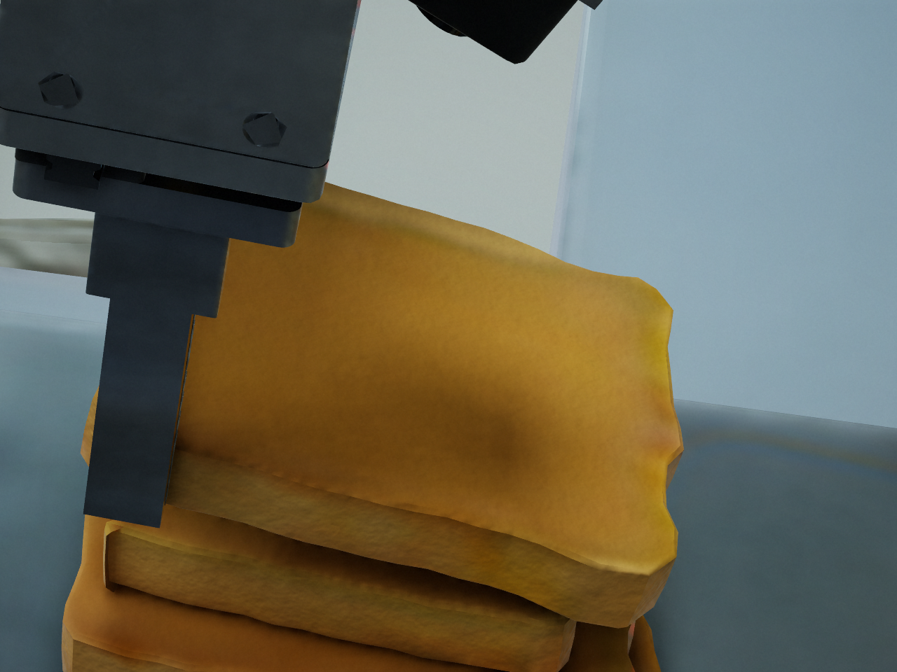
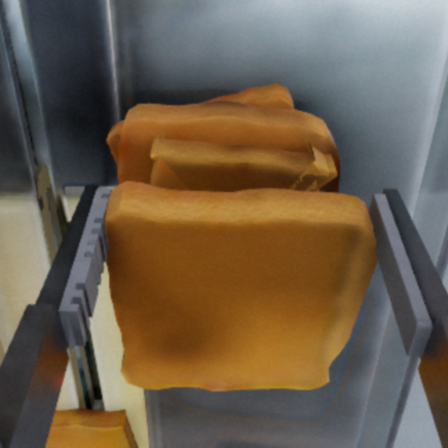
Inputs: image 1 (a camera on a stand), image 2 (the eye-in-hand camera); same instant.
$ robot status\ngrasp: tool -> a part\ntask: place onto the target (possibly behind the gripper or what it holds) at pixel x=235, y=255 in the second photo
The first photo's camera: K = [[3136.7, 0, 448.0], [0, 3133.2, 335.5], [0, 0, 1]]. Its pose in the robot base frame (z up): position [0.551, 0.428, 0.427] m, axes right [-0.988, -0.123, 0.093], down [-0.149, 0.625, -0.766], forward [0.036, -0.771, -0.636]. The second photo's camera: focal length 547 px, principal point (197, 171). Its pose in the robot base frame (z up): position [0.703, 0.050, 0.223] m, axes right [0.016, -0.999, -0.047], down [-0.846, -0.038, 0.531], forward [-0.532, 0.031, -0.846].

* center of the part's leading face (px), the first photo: (395, 411)
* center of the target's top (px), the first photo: (368, 452)
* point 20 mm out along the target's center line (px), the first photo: (377, 361)
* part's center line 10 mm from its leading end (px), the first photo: (410, 366)
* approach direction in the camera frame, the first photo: [-0.09, 0.77, 0.64]
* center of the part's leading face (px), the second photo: (232, 286)
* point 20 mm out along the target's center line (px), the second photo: (236, 298)
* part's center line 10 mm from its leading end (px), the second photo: (232, 312)
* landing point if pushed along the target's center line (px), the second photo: (232, 264)
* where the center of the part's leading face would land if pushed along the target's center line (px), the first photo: (390, 460)
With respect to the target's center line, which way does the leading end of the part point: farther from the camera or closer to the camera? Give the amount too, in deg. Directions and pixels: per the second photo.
closer, 9.3°
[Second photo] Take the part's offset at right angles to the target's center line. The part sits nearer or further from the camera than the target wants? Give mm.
Further, 3.8 mm.
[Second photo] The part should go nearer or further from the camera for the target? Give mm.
Nearer, 3.8 mm.
